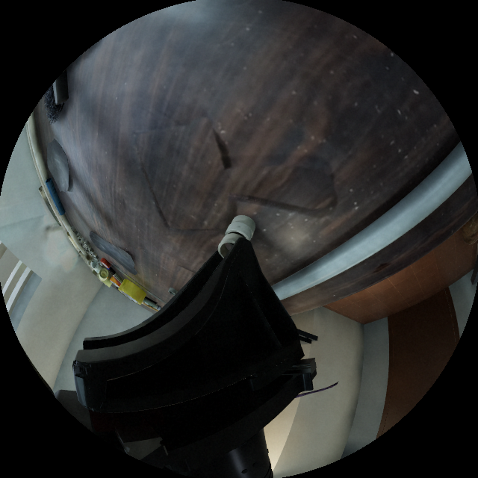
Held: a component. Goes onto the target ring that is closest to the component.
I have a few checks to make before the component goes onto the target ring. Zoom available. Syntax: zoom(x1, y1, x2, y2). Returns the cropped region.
zoom(190, 190, 290, 290)
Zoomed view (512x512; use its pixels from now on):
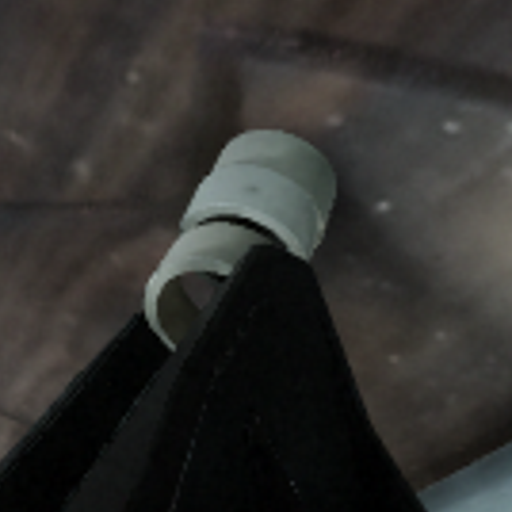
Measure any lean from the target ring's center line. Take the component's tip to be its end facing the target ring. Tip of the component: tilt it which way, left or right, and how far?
4° to the left
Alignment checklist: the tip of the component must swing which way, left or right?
left
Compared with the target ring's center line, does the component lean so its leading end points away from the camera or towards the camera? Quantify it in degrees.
13 degrees away
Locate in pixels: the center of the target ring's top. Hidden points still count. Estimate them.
(240, 255)
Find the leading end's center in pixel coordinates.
(231, 280)
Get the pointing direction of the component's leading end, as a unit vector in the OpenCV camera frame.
[0.27, -0.52, 0.81]
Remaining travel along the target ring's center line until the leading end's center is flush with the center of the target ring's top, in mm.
3.8 mm
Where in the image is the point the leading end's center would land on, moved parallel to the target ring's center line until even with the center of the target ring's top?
(238, 263)
